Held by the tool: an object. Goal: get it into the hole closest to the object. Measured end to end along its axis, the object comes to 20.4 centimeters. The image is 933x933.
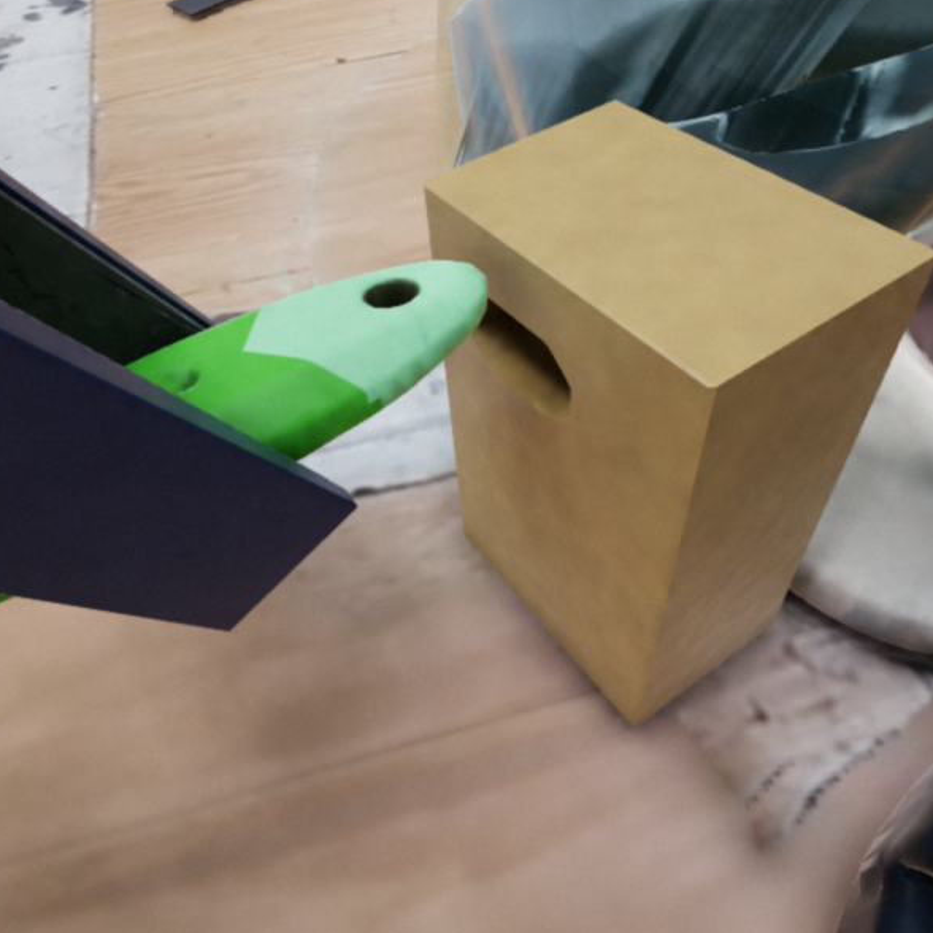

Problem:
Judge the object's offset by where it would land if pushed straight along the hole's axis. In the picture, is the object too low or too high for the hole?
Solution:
It's too high in the picture.
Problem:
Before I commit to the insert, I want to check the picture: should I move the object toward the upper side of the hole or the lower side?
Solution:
Move it toward the lower side in the picture.
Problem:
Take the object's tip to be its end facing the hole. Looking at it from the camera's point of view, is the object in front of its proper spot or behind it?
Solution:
front
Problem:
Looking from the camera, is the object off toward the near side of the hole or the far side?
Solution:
Near side
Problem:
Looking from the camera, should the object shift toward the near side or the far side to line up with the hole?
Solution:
Far side
